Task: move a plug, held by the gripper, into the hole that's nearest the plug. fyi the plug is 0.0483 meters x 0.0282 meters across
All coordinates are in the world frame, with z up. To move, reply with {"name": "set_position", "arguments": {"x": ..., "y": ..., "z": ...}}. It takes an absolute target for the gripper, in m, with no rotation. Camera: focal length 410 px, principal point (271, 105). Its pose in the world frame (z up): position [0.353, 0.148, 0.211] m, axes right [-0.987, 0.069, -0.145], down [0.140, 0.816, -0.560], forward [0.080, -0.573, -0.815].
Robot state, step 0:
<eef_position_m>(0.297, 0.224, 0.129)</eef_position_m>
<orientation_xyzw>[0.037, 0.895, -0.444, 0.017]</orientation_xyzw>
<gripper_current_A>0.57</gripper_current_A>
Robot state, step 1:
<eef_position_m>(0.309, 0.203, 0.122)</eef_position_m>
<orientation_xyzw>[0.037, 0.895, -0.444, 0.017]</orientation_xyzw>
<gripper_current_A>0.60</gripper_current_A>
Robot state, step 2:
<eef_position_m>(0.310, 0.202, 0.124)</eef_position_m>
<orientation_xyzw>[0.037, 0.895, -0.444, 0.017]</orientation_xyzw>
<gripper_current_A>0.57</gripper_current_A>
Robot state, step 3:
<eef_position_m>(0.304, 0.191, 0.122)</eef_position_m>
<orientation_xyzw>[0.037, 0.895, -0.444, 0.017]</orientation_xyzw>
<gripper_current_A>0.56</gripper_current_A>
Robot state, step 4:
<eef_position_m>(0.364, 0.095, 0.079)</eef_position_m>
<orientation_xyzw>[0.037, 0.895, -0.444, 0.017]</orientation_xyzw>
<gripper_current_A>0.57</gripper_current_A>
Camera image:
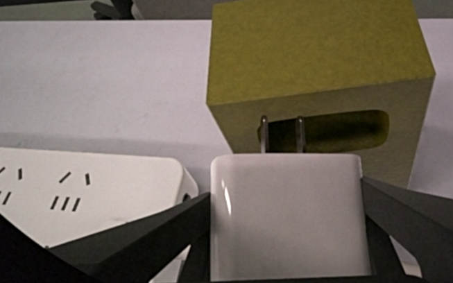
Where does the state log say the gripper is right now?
(0.364, 0.095, 0.079)

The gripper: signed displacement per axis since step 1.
(0.055, -0.108, -0.043)

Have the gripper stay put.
{"name": "set_position", "arguments": {"x": 0.364, "y": 0.095, "z": 0.079}}

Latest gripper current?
0.57 A
